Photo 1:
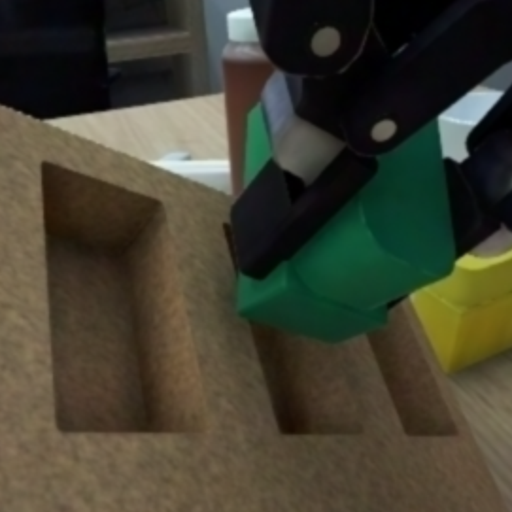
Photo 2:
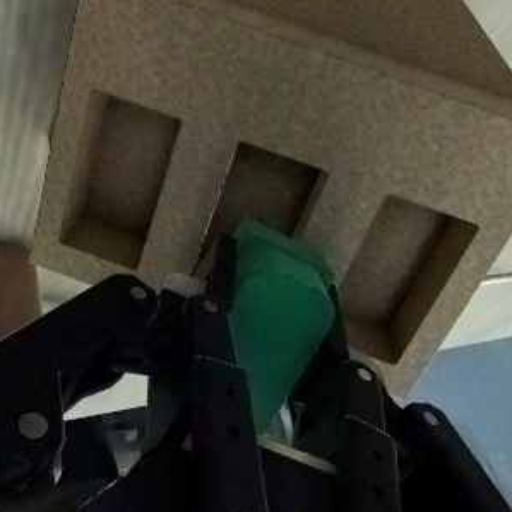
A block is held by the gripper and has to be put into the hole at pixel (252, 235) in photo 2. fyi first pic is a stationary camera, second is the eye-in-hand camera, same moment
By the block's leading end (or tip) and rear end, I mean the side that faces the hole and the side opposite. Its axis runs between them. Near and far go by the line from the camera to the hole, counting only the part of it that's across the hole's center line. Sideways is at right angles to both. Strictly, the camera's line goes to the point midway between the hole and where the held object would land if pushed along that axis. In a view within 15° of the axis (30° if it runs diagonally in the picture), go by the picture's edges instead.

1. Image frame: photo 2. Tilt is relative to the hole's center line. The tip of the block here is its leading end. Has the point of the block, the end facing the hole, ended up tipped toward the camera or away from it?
Away from it
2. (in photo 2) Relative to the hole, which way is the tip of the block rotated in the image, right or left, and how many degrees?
Left, 9 degrees
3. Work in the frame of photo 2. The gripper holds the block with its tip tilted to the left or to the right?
The tip is tilted to the left.
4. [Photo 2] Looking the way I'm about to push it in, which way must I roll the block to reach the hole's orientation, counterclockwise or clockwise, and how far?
Counterclockwise, 9°.
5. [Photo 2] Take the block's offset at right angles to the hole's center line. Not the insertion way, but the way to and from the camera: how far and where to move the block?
23 mm closer to the camera
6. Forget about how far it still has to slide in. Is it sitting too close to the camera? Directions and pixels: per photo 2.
No
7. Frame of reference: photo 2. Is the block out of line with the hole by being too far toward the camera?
No
